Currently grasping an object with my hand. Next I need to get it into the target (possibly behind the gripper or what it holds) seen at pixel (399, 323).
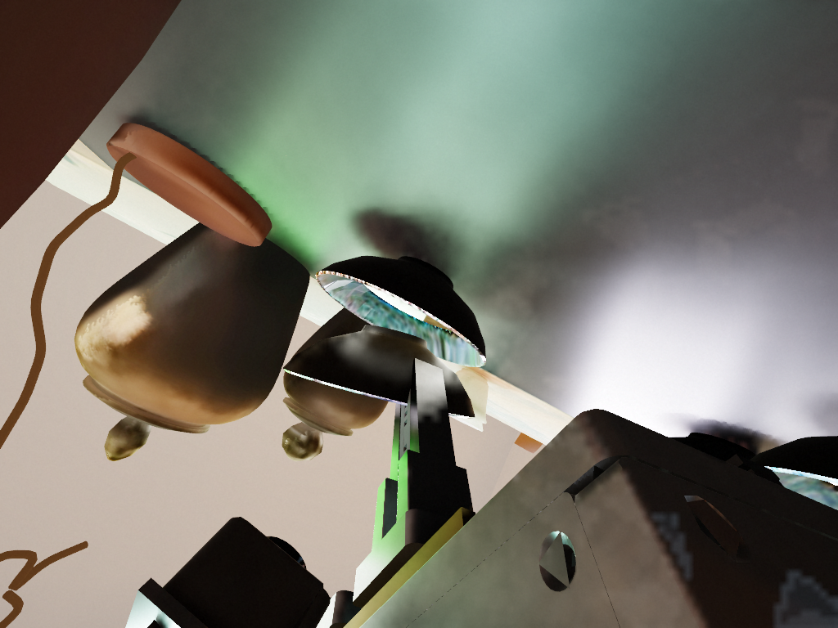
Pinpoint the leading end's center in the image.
[395, 334]

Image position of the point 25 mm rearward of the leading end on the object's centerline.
[381, 388]

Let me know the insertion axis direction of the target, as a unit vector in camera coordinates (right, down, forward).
[0.45, -0.86, 0.23]

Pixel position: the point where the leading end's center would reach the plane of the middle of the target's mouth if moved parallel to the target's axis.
[400, 324]

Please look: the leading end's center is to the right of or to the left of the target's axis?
right

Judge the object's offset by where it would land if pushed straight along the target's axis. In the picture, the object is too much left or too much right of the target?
Too much right

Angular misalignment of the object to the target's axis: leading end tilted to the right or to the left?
left

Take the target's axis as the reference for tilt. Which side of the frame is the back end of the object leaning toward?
Right

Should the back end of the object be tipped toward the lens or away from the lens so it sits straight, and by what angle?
Toward the lens, 3°

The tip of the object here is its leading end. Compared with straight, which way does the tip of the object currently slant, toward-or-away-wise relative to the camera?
Toward the camera

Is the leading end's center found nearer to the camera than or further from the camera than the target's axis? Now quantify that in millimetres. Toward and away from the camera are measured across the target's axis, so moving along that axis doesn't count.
Unclear from this view: somewhere between 4.0 mm nearer and 7.0 mm further. I'd look again from closer, or from another side.

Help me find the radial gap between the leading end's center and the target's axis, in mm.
1.0 mm
